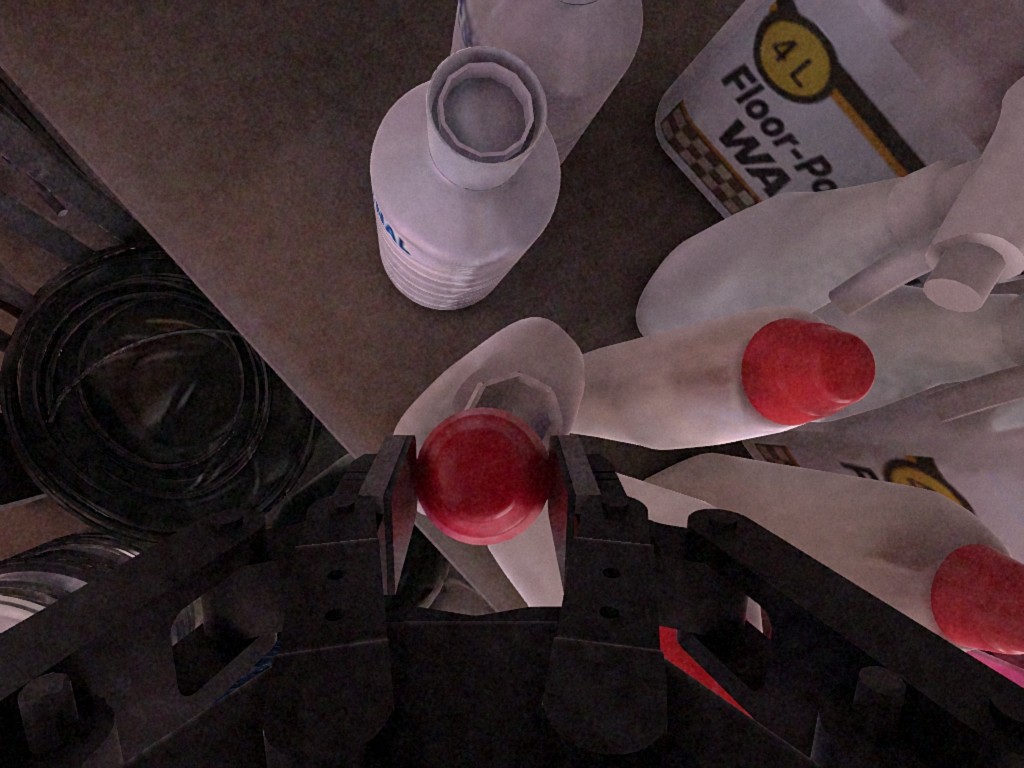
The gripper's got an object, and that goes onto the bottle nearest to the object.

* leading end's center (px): (483, 475)
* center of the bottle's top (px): (515, 421)
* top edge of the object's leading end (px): (483, 407)
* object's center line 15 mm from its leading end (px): (481, 475)
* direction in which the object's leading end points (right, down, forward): [-0.01, 0.14, 0.99]
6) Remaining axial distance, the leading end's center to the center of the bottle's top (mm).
Unclear from nearly end-on: probably 0 to 18 mm. A side view would settle it.
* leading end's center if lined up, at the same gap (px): (524, 422)
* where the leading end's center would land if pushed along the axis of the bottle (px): (477, 469)
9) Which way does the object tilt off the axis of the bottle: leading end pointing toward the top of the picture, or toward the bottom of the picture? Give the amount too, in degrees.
down, 7 deg
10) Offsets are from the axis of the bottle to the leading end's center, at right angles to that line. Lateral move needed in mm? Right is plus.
10.7 mm
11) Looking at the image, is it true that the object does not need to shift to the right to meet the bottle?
No
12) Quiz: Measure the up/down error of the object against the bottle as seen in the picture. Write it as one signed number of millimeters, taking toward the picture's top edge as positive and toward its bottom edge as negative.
-13.5 mm
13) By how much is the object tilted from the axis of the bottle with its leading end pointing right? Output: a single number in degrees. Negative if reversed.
9
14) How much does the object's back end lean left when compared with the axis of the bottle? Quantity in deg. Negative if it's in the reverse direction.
9
